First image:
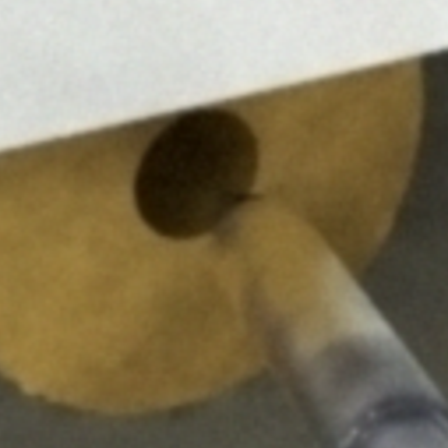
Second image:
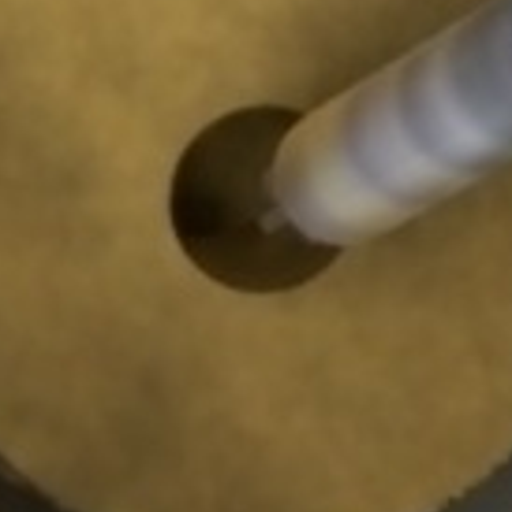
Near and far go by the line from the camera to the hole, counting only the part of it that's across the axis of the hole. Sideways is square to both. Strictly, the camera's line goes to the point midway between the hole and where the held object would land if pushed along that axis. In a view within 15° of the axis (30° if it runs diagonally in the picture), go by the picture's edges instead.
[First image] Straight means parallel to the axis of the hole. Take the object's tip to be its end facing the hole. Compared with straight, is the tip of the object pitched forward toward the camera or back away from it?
The tip is pitched back away from the camera.

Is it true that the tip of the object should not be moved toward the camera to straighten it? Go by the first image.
No
